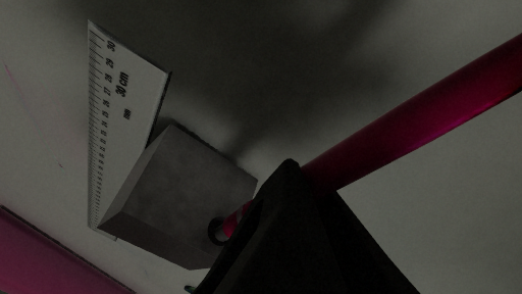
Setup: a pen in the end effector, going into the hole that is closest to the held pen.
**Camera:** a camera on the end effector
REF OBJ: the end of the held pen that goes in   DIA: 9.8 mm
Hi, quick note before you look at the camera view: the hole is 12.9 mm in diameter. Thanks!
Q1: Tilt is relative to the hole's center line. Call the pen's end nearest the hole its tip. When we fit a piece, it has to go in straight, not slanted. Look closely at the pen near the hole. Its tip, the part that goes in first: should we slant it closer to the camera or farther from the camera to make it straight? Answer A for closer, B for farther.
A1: A
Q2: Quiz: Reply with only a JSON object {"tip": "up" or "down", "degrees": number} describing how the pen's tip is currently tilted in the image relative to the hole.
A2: {"tip": "down", "degrees": 6}
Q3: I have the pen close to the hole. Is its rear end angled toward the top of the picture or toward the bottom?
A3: Top
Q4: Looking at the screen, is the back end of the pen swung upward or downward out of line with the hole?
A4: upward
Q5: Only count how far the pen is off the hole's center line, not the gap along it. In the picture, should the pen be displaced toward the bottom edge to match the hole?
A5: No
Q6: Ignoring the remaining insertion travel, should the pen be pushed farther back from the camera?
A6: Yes.
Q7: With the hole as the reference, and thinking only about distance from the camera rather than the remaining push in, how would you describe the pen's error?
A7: Closer to the camera than the target
